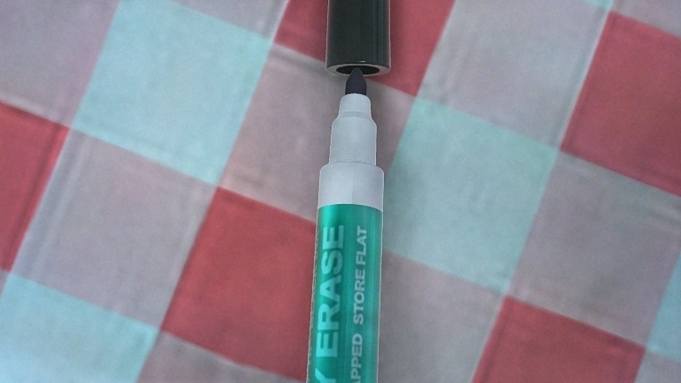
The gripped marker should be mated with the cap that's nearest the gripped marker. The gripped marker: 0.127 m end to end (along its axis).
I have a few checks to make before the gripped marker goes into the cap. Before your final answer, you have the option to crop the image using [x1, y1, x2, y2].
[270, 10, 440, 180]
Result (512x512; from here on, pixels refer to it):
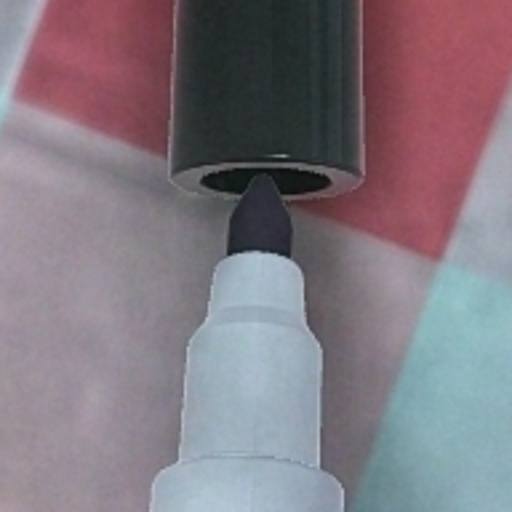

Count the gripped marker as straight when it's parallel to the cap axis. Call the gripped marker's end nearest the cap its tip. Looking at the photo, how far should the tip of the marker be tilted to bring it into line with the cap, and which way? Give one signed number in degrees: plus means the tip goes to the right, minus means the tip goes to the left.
-2°

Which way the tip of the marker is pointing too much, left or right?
It points too much to the right.

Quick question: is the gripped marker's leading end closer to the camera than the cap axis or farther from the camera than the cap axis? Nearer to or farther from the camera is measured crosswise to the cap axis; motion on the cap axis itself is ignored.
closer

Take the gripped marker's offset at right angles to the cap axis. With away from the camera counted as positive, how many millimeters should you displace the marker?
7.1 mm

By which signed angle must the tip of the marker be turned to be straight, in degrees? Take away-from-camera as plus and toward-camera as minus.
-16°
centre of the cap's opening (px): [265, 181]
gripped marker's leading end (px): [262, 177]
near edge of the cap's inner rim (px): [266, 167]
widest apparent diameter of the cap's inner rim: 130 px
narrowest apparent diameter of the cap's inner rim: 27 px
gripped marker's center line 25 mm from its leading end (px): [249, 470]
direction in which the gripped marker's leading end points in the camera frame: [0.05, -0.95, 0.30]
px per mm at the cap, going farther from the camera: 2.5
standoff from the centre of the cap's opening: 1.1 mm
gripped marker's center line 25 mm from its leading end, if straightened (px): [257, 487]
